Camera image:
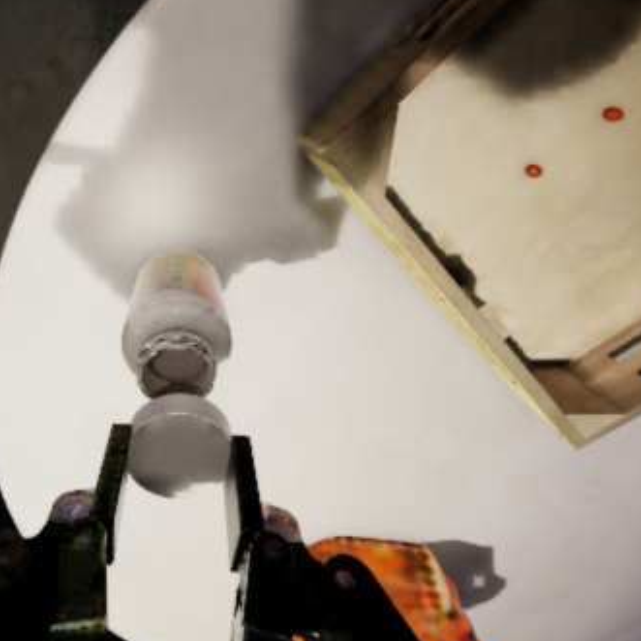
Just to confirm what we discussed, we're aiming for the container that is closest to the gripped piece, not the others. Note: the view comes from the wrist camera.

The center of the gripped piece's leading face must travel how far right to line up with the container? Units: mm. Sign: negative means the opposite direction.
-1.7
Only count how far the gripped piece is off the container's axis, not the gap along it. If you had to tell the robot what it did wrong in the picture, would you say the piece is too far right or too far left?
I'd say it's too far right.
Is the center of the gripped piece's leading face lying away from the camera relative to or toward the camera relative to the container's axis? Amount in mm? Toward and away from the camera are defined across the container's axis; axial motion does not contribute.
Away, 3.6 mm
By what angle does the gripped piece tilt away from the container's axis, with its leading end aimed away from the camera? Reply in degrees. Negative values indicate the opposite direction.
5
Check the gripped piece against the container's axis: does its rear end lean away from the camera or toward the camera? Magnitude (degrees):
Toward, 5°
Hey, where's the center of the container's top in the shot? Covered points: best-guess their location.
(176, 379)
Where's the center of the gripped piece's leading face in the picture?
(179, 436)
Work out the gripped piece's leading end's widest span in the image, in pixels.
103 px
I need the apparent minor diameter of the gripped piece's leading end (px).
83 px
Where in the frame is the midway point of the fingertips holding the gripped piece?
(179, 447)
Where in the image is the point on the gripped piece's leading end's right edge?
(231, 437)
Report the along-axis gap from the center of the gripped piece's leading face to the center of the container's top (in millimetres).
30.4 mm
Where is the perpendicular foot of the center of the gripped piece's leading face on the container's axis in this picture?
(175, 429)
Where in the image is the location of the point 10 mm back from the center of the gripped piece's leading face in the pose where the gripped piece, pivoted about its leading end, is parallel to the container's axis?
(179, 457)
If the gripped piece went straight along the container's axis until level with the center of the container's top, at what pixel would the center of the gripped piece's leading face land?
(180, 385)
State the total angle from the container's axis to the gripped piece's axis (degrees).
5°
